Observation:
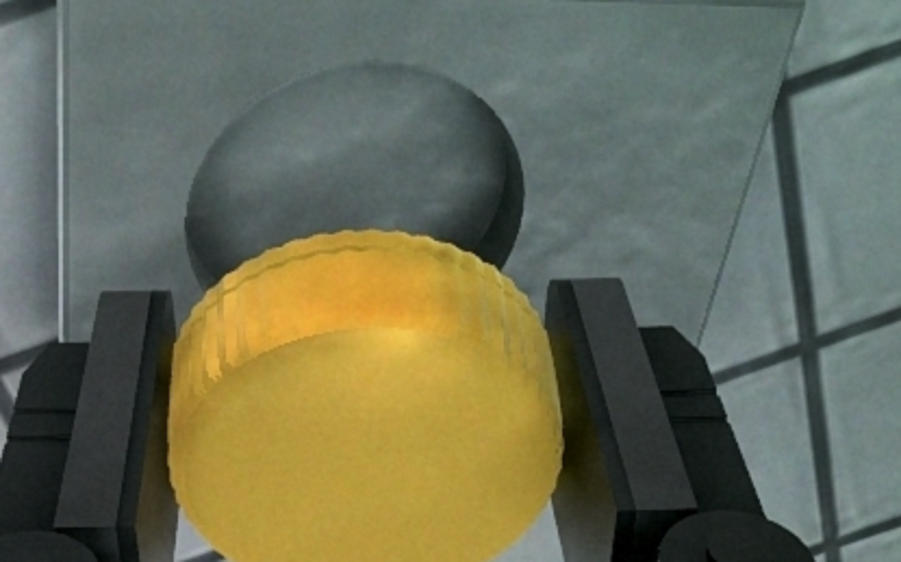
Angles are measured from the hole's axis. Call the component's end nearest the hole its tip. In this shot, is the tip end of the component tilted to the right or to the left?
It's tilted to the right.
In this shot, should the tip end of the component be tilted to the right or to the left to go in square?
It should be tilted to the left.
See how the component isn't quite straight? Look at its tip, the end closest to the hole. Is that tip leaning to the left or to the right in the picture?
Right
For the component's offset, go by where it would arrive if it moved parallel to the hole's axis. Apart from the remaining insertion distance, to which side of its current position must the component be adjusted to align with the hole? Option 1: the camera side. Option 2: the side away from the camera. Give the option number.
2
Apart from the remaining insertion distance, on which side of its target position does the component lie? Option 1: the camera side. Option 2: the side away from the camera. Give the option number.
1
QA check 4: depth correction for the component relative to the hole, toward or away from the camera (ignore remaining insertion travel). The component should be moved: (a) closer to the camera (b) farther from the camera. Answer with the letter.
b
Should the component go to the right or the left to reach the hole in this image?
The right
